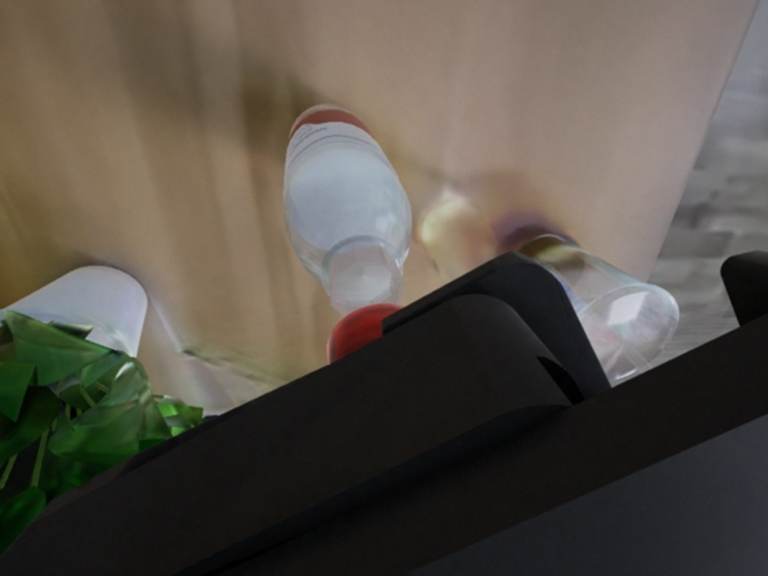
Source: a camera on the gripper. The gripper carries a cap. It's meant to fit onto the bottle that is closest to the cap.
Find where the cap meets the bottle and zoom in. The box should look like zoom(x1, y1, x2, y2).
zoom(240, 220, 460, 440)
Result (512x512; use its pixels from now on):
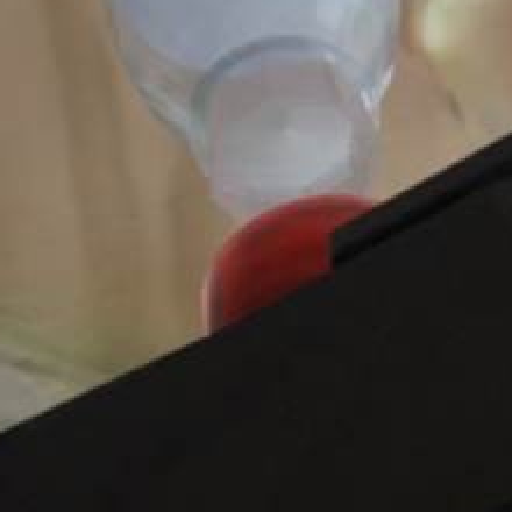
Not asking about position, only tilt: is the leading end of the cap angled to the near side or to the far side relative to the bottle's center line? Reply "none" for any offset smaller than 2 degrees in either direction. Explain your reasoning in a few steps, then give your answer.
Leading end at (327, 295)
10 mm back along its center line: (339, 347)
If it were straight, that would be at (340, 347)
The difference has a component of 0.0 px to the near side
At about 5.96 px/mm, that's 0.0 / 5.96 = 0.0 mm
Its rear end leans asin(0.0 / 10) = 0° that way
Final answer: none
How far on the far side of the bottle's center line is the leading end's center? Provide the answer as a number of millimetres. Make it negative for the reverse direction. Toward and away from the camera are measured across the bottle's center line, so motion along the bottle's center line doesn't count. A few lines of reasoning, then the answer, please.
Leading end at (327, 295), bottle at (296, 171)
Gap along the axis ≈ 27.3 mm
Pushed straight on, it lands at (298, 182)
Its miss has a component of 11.3 px to the far side
Scale that way ≈ 5.4 px/mm
Offset = 11.3 / 5.4 = 2.1 mm
Final answer: 2.1
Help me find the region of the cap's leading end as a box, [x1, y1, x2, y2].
[202, 194, 446, 385]
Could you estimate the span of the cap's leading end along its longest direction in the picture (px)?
246 px
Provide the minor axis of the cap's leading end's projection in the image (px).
186 px
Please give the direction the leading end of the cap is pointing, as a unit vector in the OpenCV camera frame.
[-0.16, -0.53, 0.84]
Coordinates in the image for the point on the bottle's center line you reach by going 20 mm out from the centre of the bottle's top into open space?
(316, 250)
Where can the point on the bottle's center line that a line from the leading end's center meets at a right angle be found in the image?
(325, 283)
